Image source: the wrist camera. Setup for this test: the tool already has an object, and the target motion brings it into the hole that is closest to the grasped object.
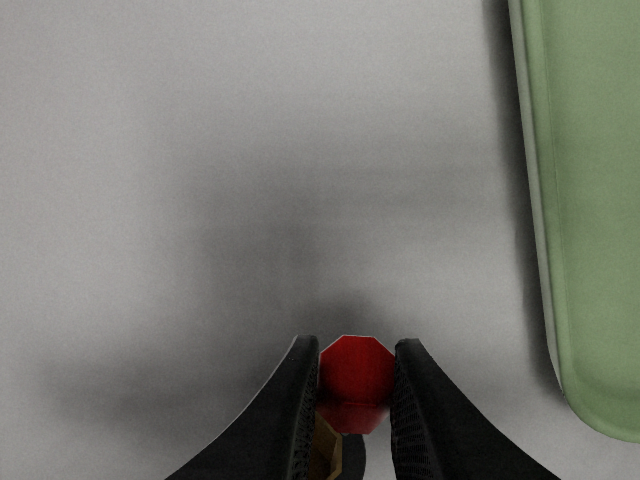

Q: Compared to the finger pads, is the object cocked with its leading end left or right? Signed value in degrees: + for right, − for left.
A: -3

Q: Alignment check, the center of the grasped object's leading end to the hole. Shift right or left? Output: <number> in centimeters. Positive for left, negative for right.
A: 1.1

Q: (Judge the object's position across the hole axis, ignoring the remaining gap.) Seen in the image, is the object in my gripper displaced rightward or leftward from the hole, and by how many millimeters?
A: Rightward, 11 mm
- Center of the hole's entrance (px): (299, 450)
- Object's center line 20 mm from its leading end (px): (352, 398)
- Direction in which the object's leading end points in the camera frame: [-0.05, 0.67, 0.74]
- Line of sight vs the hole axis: 20 degrees
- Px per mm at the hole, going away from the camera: 3.6
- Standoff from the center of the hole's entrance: 1.5 cm
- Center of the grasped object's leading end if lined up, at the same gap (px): (302, 429)
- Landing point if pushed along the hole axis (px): (339, 452)
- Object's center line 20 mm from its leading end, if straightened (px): (354, 397)
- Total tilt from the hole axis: 1 degree
